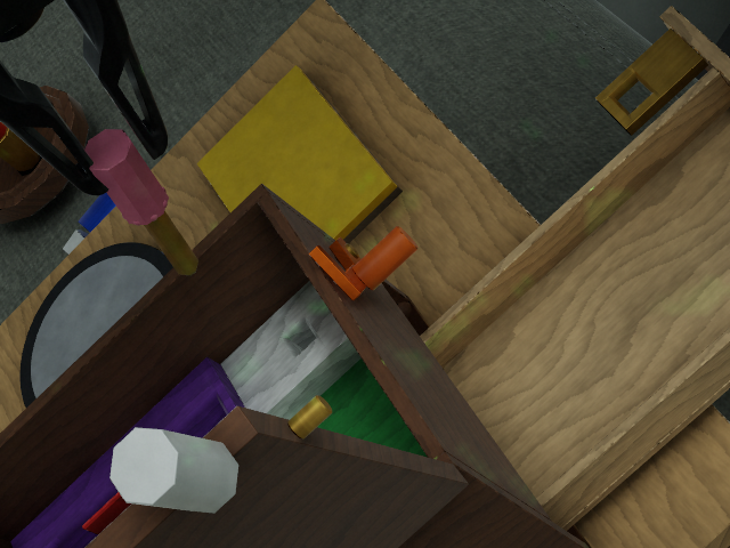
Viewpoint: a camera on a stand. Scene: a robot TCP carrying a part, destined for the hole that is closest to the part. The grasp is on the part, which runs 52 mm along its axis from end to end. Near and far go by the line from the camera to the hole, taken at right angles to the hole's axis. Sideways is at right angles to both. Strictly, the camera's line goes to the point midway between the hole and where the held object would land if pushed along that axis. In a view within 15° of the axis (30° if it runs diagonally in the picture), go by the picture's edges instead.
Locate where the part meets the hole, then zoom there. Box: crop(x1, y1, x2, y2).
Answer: crop(100, 110, 410, 420)
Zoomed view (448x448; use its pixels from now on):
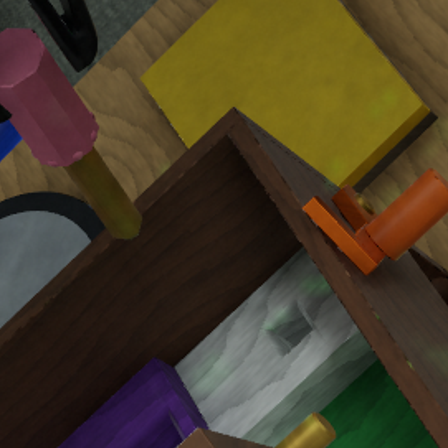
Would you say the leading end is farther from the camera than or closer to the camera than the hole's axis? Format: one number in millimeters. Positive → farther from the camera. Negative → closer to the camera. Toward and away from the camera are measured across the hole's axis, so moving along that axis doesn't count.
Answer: -6
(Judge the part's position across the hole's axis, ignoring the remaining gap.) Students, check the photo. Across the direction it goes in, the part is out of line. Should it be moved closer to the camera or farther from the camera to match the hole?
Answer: Farther
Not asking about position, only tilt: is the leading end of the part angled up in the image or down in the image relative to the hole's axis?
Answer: Down
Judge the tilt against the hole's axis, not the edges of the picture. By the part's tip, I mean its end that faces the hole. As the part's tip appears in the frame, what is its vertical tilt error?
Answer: Tip tilted down
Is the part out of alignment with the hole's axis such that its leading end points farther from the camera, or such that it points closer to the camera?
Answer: Farther
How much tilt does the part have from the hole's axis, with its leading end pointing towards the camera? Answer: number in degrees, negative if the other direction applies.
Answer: -10
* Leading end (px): (131, 231)
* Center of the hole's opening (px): (288, 327)
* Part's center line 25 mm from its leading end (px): (75, 152)
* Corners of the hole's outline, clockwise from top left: (264, 328), (295, 299), (313, 327), (281, 356)
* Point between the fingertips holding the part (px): (37, 97)
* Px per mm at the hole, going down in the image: 5.3
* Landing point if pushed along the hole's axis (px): (303, 346)
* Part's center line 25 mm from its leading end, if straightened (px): (36, 169)
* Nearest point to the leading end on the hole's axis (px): (116, 212)
